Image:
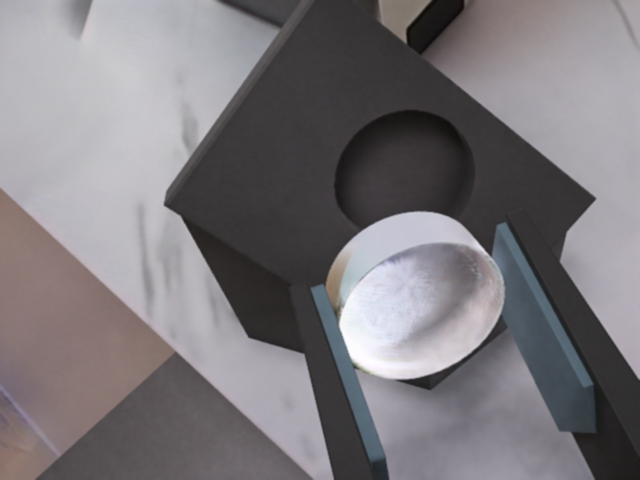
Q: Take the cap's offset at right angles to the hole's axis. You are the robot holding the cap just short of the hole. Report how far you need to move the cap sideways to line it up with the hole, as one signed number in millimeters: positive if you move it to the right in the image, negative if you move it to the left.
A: +9 mm

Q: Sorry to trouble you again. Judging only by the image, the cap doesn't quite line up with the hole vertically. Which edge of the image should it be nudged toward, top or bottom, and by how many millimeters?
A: Top, 11 mm

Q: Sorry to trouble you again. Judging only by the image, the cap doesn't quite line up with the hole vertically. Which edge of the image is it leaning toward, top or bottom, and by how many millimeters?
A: Bottom, 11 mm

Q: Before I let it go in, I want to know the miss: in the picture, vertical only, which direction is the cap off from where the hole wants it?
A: Down

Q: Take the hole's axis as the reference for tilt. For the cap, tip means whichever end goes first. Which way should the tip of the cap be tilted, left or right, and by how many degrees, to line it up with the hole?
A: Right, 6.2 degrees

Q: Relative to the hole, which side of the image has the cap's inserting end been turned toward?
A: Left

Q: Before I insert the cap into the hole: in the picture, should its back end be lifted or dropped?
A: Lifted

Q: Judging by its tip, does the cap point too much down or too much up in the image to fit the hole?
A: up
